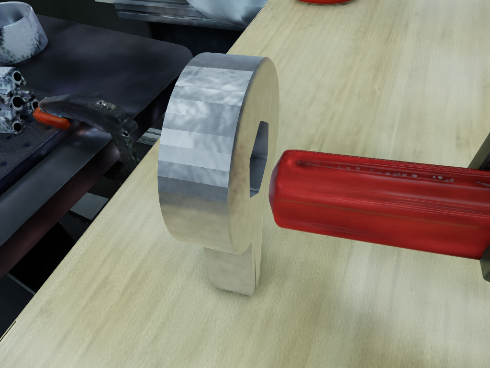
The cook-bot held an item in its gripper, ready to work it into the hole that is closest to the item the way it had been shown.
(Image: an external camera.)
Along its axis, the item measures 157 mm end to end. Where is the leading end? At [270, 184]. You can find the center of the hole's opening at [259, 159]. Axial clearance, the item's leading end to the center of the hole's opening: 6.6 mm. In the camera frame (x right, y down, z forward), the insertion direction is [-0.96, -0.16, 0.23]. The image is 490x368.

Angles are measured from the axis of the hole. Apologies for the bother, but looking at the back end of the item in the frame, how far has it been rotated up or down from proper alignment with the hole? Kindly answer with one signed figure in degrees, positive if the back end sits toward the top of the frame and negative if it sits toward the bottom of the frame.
+2°
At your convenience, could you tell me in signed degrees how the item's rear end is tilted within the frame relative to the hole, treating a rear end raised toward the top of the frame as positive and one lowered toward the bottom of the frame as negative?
+2°
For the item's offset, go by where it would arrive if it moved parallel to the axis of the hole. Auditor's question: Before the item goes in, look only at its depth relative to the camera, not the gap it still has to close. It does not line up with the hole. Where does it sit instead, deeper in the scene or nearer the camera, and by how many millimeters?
Nearer the camera, 6 mm
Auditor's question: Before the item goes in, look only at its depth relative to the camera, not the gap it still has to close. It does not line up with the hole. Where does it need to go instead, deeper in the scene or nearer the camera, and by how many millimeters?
Deeper in the scene, 6 mm
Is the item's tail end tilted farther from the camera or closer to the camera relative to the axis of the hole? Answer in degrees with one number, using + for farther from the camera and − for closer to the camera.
0
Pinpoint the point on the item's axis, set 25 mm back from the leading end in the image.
[346, 195]
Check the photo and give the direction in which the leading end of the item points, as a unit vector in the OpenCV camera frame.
[-0.96, -0.13, 0.24]
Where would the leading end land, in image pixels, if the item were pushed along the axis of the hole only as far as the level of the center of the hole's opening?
[252, 181]
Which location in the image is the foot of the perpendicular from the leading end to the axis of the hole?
[277, 161]
